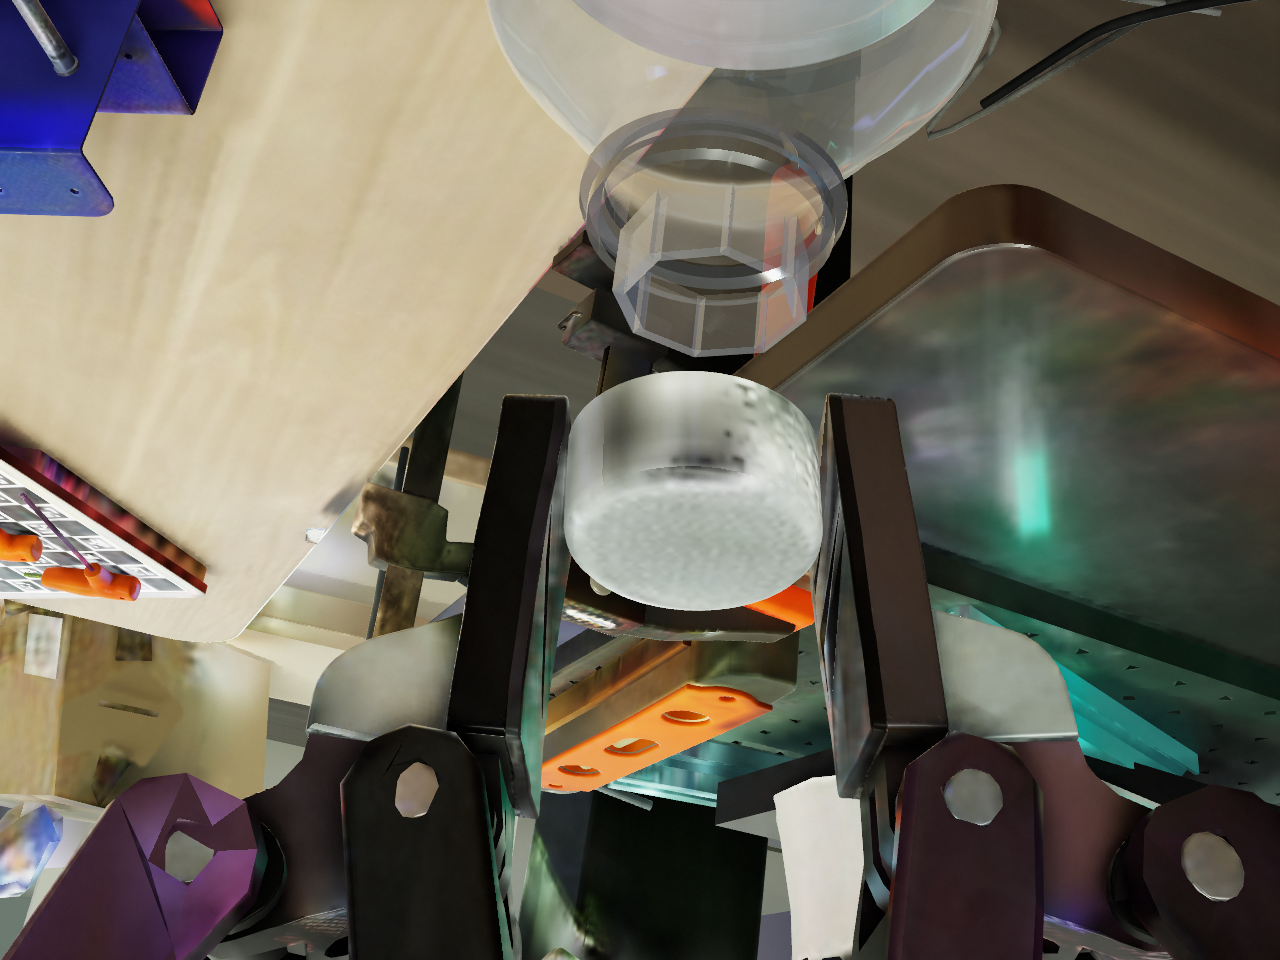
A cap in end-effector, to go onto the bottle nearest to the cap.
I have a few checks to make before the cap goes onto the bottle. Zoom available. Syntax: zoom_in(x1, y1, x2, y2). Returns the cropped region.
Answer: zoom_in(490, 200, 950, 660)
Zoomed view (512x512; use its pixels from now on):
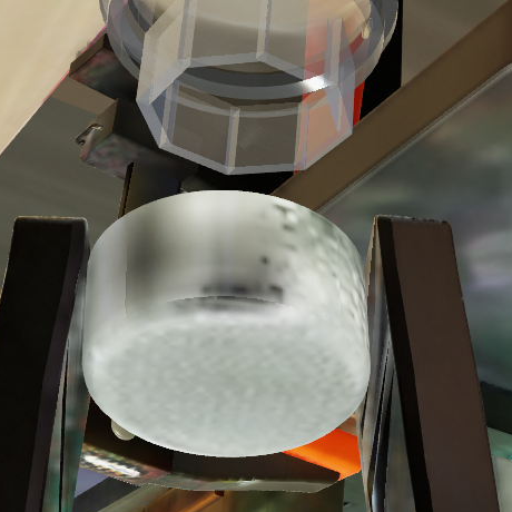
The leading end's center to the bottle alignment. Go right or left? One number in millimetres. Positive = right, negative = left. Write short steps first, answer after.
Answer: Leading end at [225, 282], bottle at [244, 117]
Gap along the axis ≈ 18.4 mm
Pushed straight on, it lands at [241, 117]
Its miss has a component of 2.8 px left
Scale that way ≈ 10.2 px/mm
Offset = 2.8 / 10.2 = 0.3 mm
Answer: +0.3
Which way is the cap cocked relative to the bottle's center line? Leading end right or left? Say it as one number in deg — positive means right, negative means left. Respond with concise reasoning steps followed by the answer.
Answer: Leading end at [225, 282]
10 mm back along its center line: [224, 373]
If it were straight, that would be at [216, 380]
The difference has a component of 7.3 px right
At about 11.27 px/mm, that's 7.3 / 11.27 = 0.6 mm
Its tail end leans asin(0.6 / 10) = 3° that way, so its leading end points left
Answer: -3
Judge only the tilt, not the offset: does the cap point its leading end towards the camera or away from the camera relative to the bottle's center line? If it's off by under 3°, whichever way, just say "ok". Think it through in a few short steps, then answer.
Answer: If it were straight, the cap would be seen about 62° from end-on
It's seen about 54° from end-on
Its tail end leans 62 - 54 = 8° towards the camera, so its leading end points away from the camera
Answer: Away
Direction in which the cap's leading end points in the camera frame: [0.03, -0.82, 0.58]
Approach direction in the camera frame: [0.10, -0.89, 0.45]
